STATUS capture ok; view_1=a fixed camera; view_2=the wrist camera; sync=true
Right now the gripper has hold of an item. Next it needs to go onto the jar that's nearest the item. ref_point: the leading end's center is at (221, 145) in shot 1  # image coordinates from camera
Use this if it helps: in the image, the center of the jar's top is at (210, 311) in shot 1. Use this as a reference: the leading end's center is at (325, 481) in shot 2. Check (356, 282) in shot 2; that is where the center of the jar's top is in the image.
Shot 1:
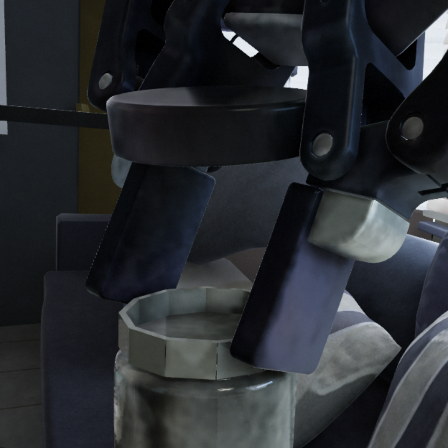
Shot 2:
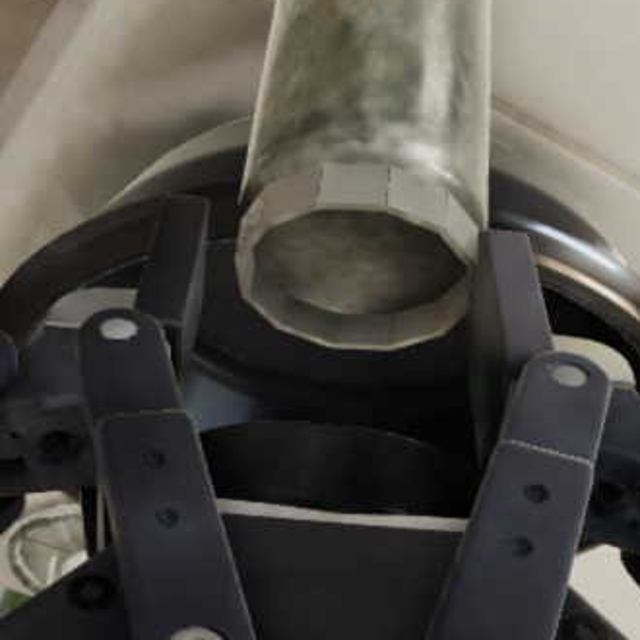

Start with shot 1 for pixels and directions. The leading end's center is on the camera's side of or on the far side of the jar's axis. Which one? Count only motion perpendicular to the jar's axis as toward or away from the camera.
Far side

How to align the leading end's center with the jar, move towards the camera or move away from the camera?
Towards

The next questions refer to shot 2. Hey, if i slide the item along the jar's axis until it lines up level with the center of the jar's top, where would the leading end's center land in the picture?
(347, 269)

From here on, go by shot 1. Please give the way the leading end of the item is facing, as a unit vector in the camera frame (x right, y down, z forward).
[0.00, 0.95, 0.32]

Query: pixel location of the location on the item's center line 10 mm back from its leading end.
(218, 99)

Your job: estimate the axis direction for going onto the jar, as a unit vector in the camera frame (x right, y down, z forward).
[-0.09, 0.98, 0.20]

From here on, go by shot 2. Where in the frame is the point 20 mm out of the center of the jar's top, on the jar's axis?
(345, 389)

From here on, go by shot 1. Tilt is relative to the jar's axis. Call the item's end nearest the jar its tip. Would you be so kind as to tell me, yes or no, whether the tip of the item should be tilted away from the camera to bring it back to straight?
No

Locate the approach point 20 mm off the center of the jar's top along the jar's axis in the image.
(214, 224)

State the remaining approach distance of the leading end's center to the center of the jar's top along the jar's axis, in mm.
37.1 mm

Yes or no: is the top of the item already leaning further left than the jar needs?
yes

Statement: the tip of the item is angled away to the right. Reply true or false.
true

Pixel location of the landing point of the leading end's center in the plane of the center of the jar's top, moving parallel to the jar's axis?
(215, 306)

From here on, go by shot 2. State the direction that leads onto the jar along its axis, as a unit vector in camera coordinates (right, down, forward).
[0.10, -0.82, 0.57]
